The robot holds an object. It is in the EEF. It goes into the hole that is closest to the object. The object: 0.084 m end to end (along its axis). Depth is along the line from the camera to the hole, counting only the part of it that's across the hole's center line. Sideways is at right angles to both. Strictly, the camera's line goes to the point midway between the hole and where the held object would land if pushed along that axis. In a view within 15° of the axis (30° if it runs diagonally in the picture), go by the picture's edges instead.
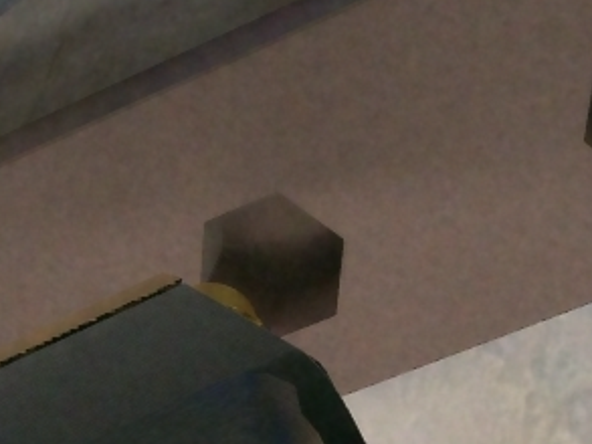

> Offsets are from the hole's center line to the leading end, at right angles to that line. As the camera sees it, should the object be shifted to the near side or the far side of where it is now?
the far side

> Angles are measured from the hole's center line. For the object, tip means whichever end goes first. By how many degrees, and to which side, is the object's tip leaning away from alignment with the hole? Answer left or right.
7.6 degrees, left

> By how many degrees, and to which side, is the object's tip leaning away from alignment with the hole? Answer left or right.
7.6 degrees, left

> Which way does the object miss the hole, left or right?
left
